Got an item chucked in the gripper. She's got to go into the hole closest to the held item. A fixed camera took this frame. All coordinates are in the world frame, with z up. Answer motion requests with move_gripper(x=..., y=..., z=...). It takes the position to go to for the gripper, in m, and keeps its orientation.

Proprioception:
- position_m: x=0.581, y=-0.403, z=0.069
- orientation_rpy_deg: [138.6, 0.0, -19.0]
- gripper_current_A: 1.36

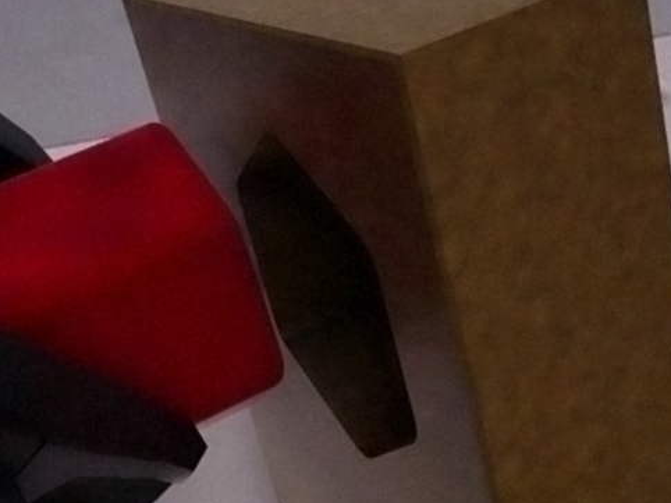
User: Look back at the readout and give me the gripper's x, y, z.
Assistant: x=0.581, y=-0.403, z=0.069
